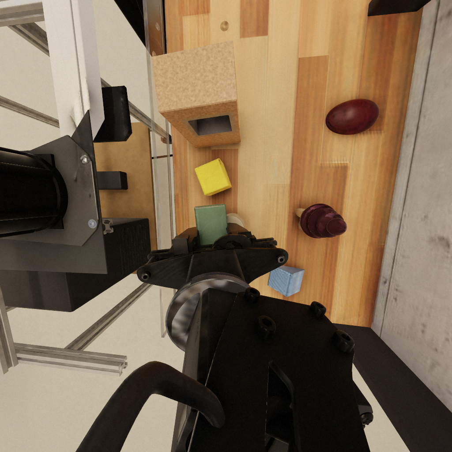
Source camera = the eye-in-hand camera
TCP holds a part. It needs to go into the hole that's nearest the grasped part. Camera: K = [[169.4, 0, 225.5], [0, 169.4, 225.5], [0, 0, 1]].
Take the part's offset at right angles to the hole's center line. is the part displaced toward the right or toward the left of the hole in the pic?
toward the left

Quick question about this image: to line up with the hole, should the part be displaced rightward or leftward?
It should be displaced rightward.

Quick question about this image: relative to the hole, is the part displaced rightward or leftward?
It's displaced leftward.

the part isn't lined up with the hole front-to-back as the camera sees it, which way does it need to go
forward, toward the camera
